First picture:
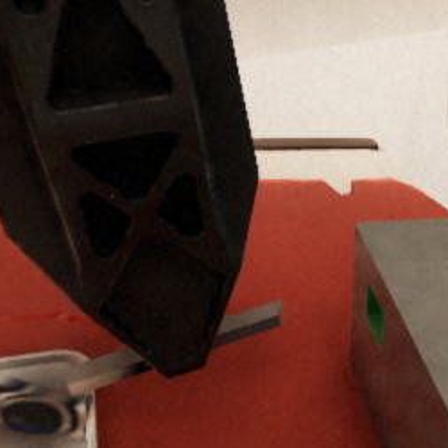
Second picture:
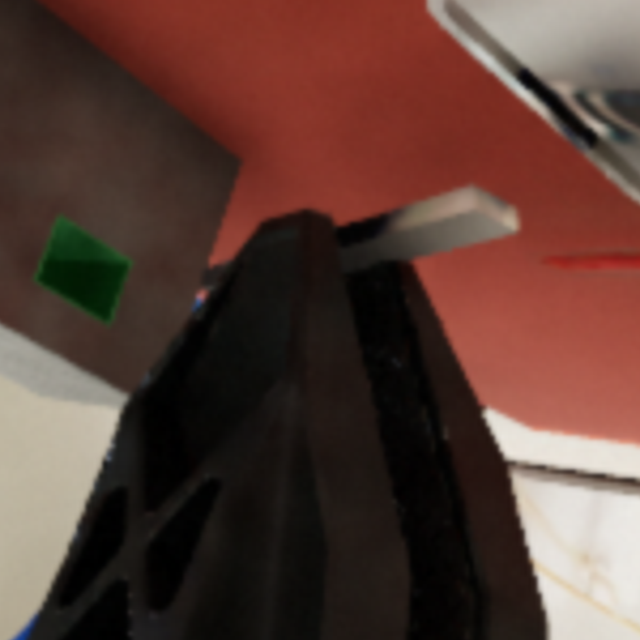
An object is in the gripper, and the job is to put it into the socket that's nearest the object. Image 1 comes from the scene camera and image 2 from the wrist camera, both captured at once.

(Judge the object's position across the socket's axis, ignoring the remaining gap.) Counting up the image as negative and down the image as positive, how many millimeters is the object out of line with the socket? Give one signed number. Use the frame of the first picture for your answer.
-1.8 mm
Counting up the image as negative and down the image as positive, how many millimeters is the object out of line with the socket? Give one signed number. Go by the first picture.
-1.8 mm
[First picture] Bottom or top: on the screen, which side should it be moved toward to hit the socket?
bottom
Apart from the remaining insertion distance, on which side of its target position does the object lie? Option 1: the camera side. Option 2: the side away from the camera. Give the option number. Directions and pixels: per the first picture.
2
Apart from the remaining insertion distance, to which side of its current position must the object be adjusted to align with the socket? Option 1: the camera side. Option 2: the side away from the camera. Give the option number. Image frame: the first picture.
1
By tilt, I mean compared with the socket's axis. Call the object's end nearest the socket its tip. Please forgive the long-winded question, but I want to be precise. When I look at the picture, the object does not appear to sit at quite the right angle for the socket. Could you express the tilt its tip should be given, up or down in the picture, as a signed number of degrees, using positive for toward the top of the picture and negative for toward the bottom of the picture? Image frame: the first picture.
-14°
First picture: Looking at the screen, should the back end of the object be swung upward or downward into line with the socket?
upward
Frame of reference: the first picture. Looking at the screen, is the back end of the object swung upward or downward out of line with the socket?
downward
